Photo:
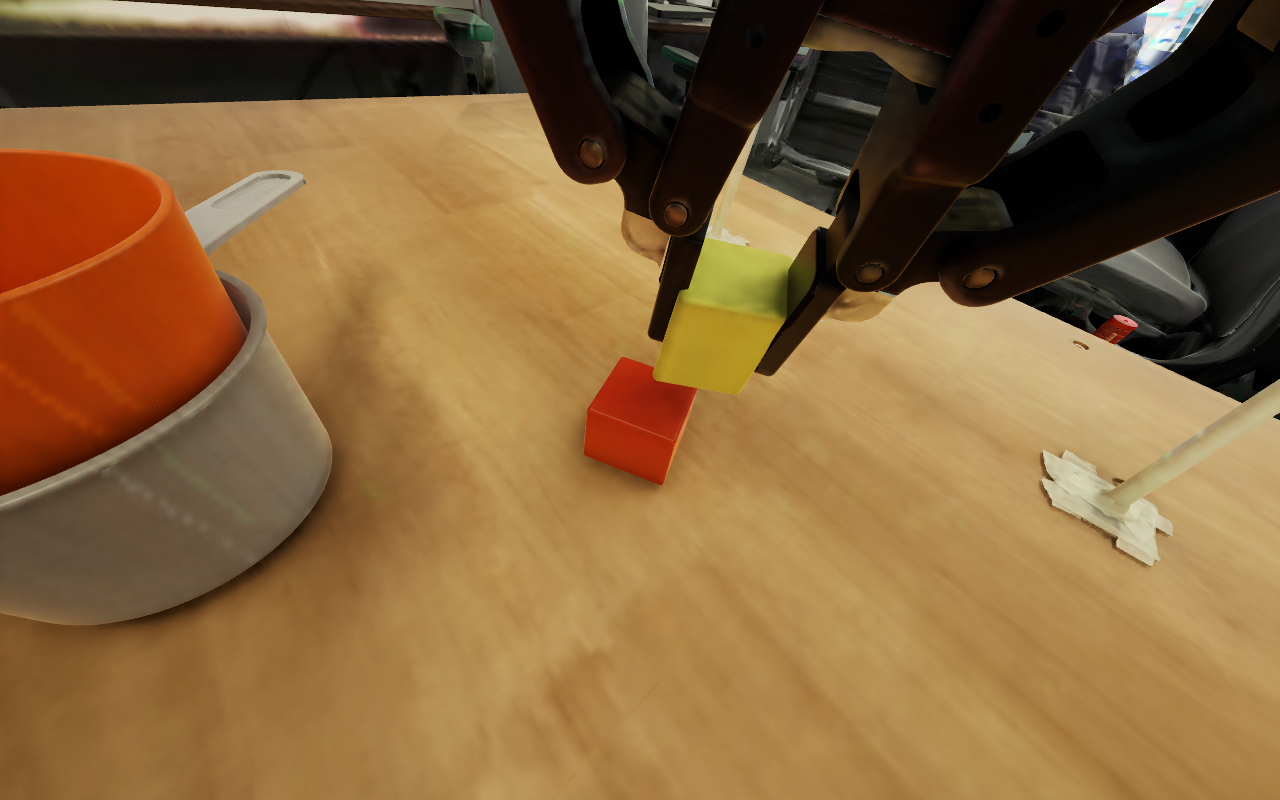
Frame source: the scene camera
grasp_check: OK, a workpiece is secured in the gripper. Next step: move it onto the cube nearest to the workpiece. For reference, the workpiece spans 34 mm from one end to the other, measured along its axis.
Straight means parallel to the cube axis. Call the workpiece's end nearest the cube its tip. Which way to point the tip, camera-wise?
Toward the camera.
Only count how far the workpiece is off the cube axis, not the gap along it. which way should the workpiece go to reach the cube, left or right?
left
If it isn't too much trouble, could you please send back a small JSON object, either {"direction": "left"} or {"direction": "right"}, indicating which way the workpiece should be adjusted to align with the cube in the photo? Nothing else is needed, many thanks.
{"direction": "left"}
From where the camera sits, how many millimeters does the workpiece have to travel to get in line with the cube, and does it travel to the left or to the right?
16 mm, to the left
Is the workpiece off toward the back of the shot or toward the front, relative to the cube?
Toward the back
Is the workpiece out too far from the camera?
Yes
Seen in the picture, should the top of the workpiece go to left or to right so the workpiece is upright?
left
